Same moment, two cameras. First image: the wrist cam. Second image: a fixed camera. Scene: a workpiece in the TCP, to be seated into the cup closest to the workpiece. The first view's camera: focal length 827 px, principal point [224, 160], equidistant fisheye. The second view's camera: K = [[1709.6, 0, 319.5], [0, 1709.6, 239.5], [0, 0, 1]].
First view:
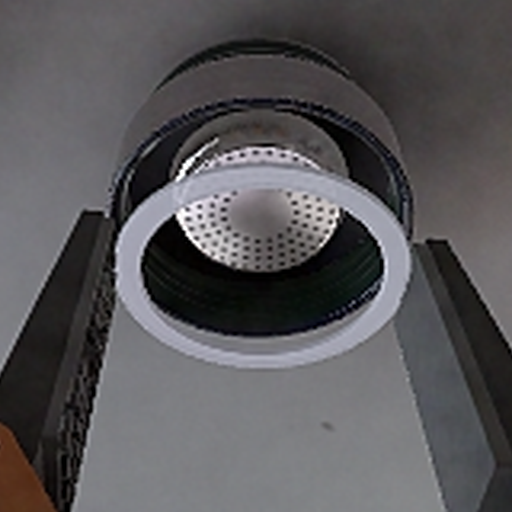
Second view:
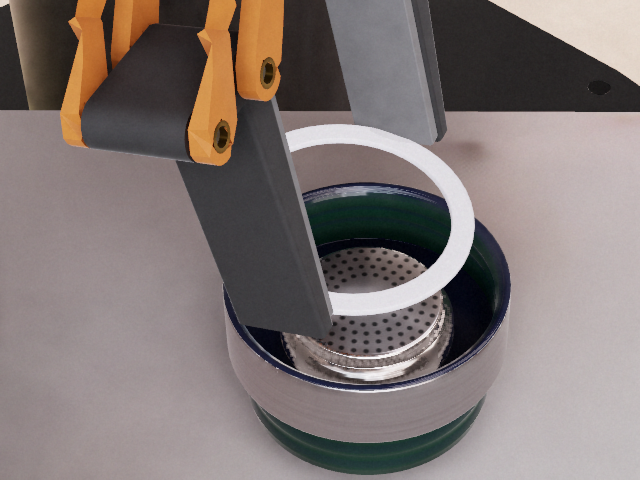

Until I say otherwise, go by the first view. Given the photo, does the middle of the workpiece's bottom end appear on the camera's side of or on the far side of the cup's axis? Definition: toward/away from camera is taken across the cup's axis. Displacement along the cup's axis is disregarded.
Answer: camera's side
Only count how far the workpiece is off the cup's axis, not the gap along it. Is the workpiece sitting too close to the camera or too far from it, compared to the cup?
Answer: Too close
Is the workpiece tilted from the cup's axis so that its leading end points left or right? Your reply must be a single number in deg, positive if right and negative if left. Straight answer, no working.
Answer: 1
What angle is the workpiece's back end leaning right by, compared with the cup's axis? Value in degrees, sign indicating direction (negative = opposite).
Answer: -1
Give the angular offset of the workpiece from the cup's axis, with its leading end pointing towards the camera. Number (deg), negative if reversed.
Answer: 5
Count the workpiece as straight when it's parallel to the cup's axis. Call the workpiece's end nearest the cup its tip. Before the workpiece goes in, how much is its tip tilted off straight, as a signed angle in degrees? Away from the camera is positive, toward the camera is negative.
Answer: -5°
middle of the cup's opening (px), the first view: [260, 232]
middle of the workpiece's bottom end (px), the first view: [262, 274]
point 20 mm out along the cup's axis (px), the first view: [262, 295]
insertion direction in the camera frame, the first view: [0.02, -0.56, 0.83]
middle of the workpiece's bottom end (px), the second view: [346, 218]
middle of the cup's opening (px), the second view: [366, 279]
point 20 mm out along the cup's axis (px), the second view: [366, 218]
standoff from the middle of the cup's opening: 18.9 mm
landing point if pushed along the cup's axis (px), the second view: [347, 275]
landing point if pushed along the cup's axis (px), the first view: [260, 215]
